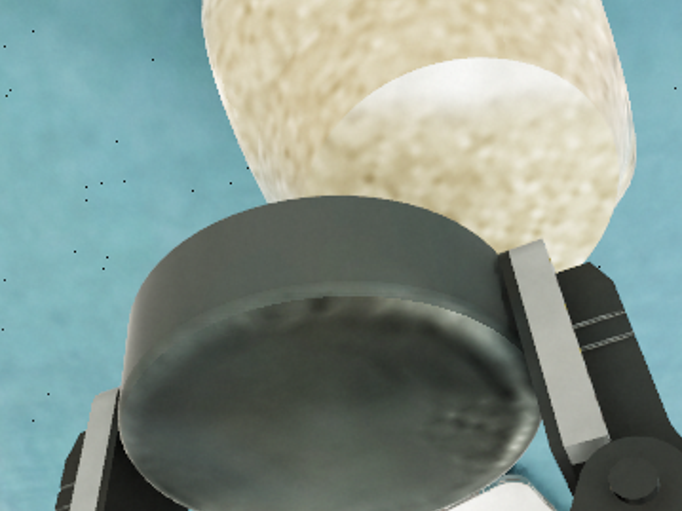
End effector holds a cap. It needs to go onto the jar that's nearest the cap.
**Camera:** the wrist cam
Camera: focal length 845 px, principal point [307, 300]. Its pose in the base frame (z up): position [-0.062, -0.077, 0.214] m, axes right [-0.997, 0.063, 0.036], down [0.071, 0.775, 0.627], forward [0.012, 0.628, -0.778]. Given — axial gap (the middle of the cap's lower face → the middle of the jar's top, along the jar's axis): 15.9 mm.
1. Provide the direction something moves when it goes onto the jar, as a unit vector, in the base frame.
[0.00, 0.00, -1.00]
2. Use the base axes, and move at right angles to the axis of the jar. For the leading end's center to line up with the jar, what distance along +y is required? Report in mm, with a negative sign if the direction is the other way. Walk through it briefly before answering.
Move right ≈ 26.6 mm, along [-0.99, -0.15, 0.00]
Move farther from the camera ≈ -10.6 mm, along [-0.15, 0.99, 0.00]
y: 26.6 × -0.15 + -10.6 × 0.99 = -14.5 mm
So: -14.5
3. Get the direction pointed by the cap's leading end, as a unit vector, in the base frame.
[0.00, -0.16, -0.99]
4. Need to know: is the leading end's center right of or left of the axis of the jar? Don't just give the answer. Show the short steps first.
Leading end at [325, 341], jar at [459, 208]
Gap along the axis ≈ 15.9 mm
Pushed straight on, it lands at [321, 284]
Its miss has a component of 150.2 px left
Scale that way ≈ 5.65 px/mm
Offset = 150.2 / 5.65 = 26.6 mm
So: left
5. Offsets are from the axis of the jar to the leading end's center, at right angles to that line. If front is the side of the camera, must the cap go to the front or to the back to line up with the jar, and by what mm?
To the front, 10.6 mm.
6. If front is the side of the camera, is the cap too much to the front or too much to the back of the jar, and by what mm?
Too much to the back, 10.6 mm.
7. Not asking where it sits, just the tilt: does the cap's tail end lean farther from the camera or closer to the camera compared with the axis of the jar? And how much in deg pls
farther, 9 degrees
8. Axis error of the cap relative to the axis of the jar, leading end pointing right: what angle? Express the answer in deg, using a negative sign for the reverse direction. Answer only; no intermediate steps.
1
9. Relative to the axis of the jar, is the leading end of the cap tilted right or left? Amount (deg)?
right, 1 degree
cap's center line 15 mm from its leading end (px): [331, 415]
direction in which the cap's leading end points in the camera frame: [-0.05, -0.74, 0.67]
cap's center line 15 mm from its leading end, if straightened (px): [330, 406]
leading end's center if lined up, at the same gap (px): [477, 262]
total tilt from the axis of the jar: 9 degrees
